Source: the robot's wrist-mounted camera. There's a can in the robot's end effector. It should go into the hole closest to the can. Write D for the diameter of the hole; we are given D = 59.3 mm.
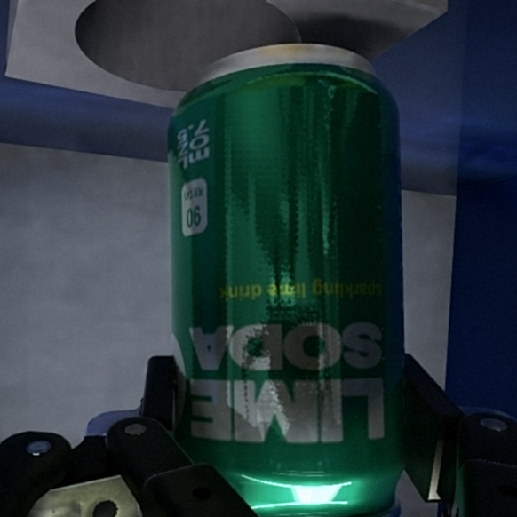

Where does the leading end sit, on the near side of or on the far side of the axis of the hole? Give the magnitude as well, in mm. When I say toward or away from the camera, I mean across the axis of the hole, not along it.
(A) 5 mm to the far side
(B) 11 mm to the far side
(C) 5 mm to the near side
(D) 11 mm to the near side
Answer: C
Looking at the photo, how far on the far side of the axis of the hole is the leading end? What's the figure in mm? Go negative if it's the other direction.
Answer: -5
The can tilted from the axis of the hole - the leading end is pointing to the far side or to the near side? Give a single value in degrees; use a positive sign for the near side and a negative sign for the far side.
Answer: -0.2
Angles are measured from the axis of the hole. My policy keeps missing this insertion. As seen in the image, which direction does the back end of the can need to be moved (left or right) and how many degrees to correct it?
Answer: Left, 4.5 degrees
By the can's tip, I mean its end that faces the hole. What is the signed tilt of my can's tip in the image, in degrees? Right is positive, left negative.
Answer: -4.5°
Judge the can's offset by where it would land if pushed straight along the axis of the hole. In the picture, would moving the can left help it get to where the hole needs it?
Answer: Yes
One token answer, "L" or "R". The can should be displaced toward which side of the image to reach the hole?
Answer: L
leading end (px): (279, 87)
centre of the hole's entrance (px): (187, 46)
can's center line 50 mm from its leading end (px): (282, 283)
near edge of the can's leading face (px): (290, 41)
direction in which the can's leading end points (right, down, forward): [-0.02, -1.00, 0.01]
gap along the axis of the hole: 12 mm
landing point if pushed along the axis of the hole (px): (282, 40)
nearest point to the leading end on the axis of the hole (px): (184, 92)
